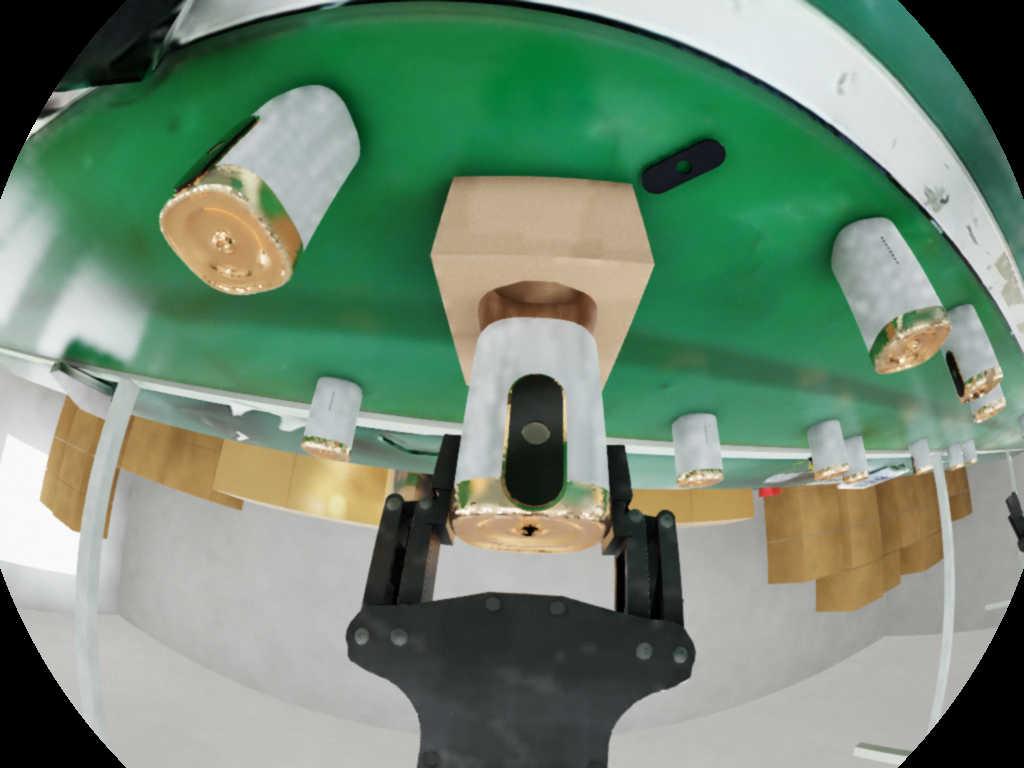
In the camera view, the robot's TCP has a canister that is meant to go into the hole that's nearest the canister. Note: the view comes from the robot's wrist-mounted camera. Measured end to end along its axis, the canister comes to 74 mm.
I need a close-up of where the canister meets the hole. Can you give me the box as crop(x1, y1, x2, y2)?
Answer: crop(320, 120, 790, 590)
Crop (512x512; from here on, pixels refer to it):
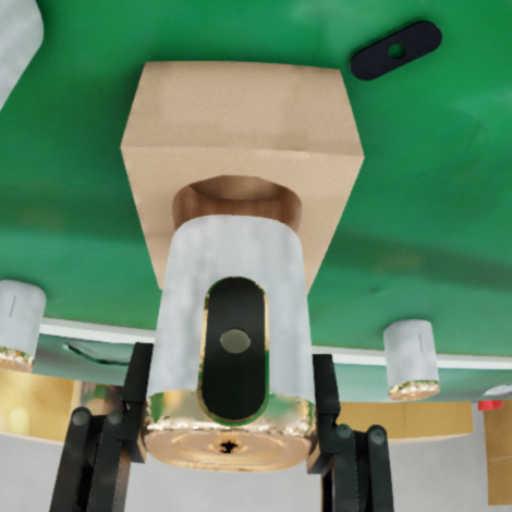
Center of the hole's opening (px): [236, 221]
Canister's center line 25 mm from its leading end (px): [233, 314]
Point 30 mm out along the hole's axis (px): [234, 288]
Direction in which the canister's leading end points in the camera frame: [0.06, -0.79, 0.61]
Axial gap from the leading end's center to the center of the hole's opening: 18 mm
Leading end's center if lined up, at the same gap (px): [235, 260]
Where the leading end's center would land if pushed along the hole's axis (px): [236, 222]
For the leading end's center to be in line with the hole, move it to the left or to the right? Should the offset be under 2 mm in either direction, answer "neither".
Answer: neither
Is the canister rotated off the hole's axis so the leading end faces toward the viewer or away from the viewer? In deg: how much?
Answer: Away, 11°
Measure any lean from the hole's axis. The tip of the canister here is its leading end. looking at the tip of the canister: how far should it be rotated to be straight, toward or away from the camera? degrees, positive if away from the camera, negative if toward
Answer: -11°
